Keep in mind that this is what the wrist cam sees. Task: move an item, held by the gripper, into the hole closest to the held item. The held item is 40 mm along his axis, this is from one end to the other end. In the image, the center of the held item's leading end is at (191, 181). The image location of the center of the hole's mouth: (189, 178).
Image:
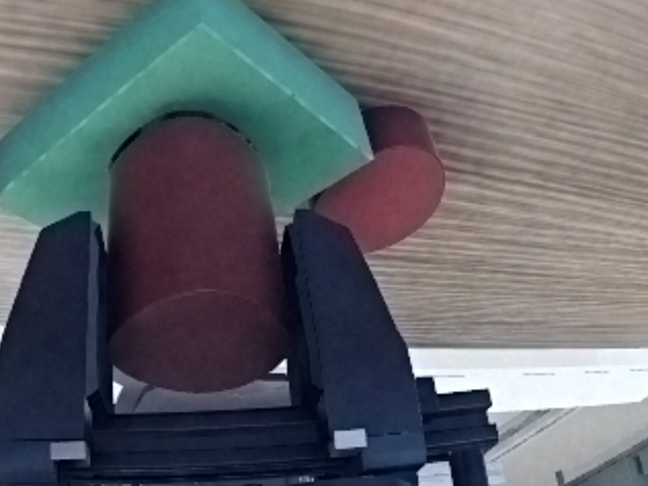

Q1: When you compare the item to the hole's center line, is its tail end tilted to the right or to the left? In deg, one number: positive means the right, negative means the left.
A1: +0.5

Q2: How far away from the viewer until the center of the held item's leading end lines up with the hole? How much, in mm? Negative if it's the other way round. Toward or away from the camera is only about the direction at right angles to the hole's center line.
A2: +6.1

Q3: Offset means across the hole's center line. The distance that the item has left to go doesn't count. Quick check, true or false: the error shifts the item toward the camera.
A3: True

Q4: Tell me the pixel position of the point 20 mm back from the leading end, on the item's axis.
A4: (199, 259)

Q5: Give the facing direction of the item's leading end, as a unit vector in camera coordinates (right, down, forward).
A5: [-0.08, -0.78, 0.62]

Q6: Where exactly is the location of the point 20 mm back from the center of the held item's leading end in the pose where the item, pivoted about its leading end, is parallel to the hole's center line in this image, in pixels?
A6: (198, 259)

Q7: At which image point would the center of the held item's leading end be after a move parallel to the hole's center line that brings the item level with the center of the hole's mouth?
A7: (190, 160)
